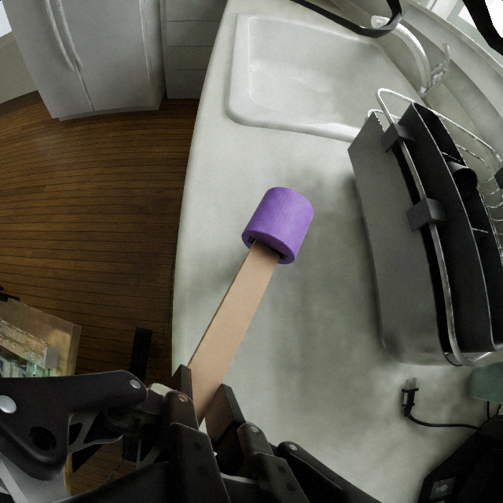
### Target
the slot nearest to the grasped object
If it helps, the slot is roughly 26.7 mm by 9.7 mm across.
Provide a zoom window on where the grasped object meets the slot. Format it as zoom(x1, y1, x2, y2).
zoom(190, 200, 340, 350)
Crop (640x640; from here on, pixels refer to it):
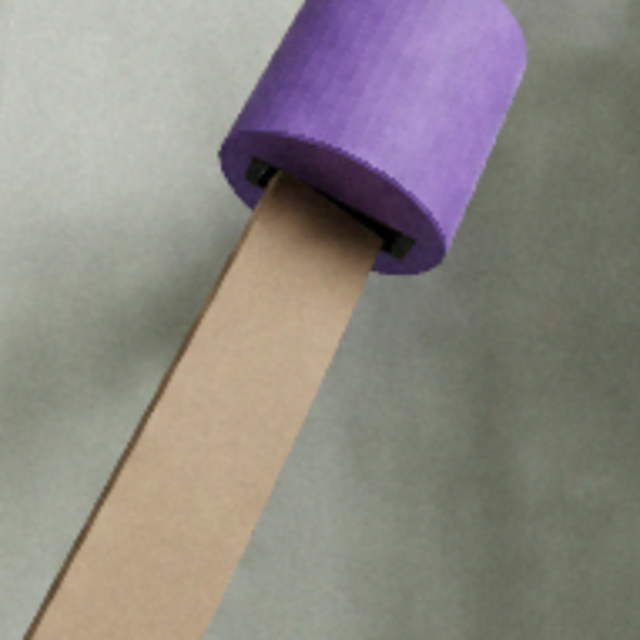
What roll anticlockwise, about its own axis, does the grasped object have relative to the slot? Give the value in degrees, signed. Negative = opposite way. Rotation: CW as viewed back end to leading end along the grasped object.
-14
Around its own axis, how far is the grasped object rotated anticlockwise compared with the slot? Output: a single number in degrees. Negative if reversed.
-14
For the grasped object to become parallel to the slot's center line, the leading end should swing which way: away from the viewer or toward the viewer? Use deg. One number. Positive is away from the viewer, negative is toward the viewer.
-12
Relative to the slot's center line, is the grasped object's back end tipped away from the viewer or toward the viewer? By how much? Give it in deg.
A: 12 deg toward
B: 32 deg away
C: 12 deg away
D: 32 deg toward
A
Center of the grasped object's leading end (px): [327, 209]
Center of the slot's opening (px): [328, 209]
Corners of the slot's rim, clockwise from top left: [265, 163], [403, 235], [388, 252], [257, 184]
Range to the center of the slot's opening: 18.3 cm
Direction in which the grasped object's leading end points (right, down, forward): [0.39, -0.74, 0.55]
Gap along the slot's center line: 1 mm
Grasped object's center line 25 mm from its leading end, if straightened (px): [264, 333]
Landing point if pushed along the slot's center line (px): [331, 203]
